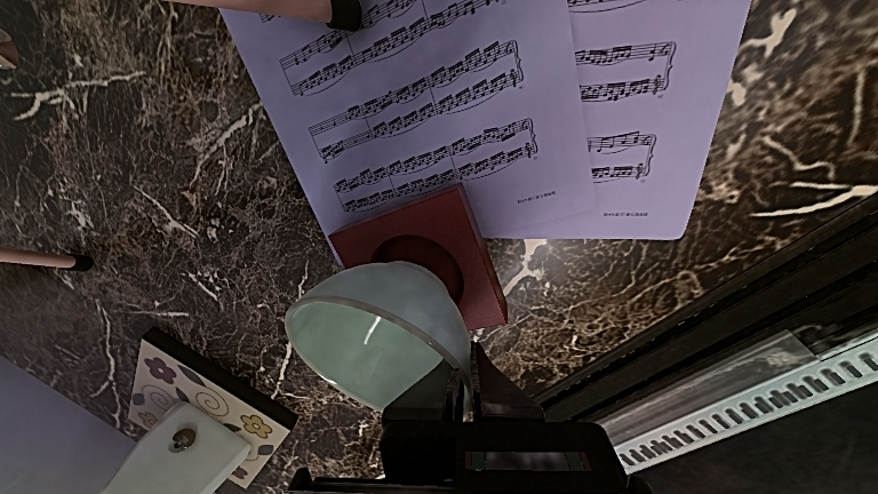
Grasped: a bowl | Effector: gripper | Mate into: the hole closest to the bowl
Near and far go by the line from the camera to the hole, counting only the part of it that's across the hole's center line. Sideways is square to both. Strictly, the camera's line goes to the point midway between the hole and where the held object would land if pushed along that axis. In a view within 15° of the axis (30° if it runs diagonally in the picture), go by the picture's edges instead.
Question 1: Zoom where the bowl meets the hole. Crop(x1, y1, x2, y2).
crop(320, 220, 540, 440)
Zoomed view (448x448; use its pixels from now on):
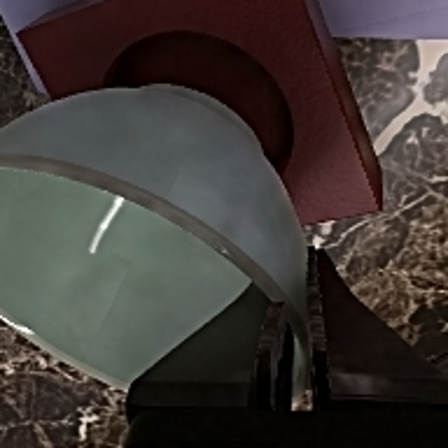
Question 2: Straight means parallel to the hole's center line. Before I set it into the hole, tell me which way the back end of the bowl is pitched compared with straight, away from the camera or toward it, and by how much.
Away from the camera by 18°
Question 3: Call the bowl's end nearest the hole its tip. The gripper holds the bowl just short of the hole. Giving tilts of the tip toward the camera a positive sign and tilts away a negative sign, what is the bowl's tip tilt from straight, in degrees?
+18°
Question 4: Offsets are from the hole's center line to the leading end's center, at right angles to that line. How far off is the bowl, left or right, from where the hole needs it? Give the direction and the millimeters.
1.6 mm right
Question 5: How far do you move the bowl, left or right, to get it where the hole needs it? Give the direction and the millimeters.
1.6 mm left
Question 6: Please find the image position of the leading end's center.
(189,143)
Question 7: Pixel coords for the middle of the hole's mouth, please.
(193,126)
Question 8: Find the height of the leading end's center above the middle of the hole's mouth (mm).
9.4
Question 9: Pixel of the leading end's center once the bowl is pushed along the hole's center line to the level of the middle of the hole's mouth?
(196,130)
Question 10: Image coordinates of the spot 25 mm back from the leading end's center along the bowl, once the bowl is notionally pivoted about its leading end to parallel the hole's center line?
(167,184)
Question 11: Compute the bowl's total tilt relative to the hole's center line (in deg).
18
